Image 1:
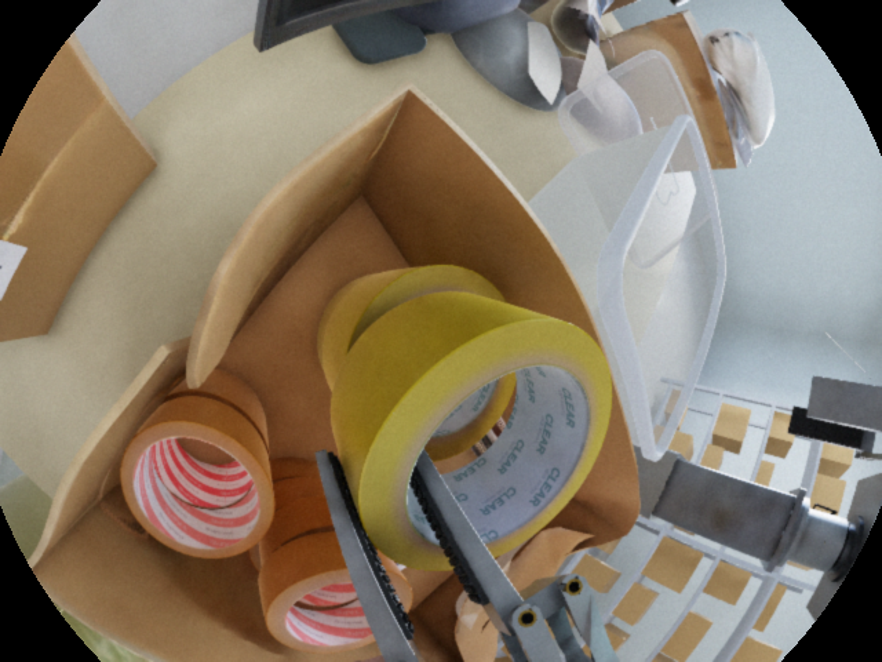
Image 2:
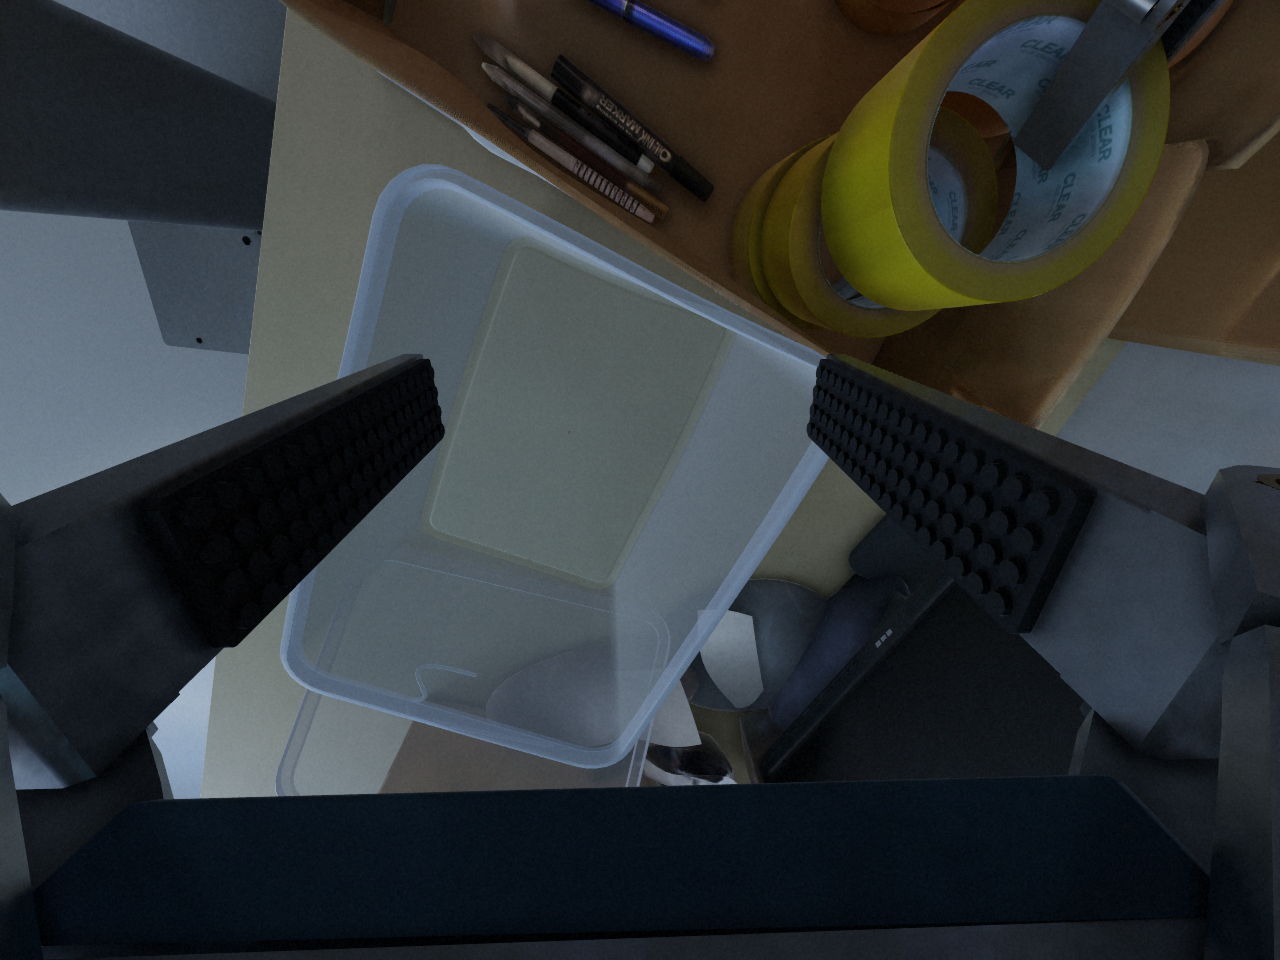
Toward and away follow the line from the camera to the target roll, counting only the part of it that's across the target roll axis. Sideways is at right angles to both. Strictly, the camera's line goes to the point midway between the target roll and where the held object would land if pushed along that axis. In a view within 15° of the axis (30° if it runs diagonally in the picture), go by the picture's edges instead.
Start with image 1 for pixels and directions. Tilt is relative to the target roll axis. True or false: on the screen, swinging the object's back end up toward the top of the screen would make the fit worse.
False
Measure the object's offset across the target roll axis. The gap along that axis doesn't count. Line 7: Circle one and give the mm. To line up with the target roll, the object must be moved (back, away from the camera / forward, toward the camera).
Back, away from the camera, 4.2 mm
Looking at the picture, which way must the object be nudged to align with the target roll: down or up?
Up
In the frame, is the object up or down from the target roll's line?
It's down from the line in the frame.
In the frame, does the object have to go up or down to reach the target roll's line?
It has to go up in the frame.
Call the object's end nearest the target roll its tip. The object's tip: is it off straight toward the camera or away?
Away, by 2°.
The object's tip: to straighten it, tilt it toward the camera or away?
Toward, by 2°.
